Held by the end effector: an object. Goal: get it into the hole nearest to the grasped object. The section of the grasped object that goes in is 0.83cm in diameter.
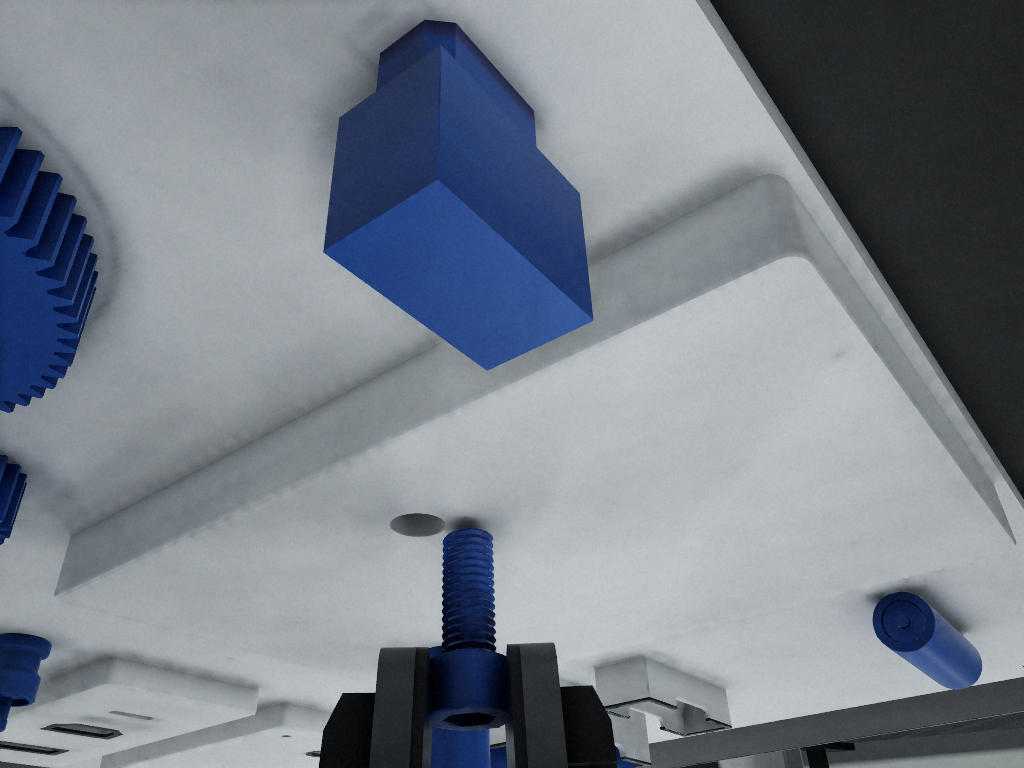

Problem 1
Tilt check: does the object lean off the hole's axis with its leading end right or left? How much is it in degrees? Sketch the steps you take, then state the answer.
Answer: Leading end at [467, 537]
20 mm back along its center line: [467, 659]
If it were straight, that would be at [468, 661]
The difference has a component of 1.1 px left
At about 6.66 px/mm, that's 1.1 / 6.66 = 0.2 mm
Its rear end leans asin(0.2 / 20) = 1° that way, so its leading end points right
Answer: Right, 1 deg
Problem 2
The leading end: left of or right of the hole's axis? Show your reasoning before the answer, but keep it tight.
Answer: Leading end at [467, 537], hole at [417, 526]
Gap along the axis ≈ 2.3 mm
Pushed straight in, it lands at [467, 524]
Its miss has a component of 50.0 px right
Scale that way ≈ 6.06 px/mm
Offset = 50.0 / 6.06 = 8.3 mm
Answer: Right
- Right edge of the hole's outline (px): [445, 526]
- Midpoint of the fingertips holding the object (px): [469, 719]
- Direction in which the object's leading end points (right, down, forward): [-0.03, -0.80, 0.59]
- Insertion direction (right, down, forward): [-0.03, -0.83, 0.56]
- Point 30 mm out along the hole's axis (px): [411, 716]
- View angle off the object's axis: 64 deg
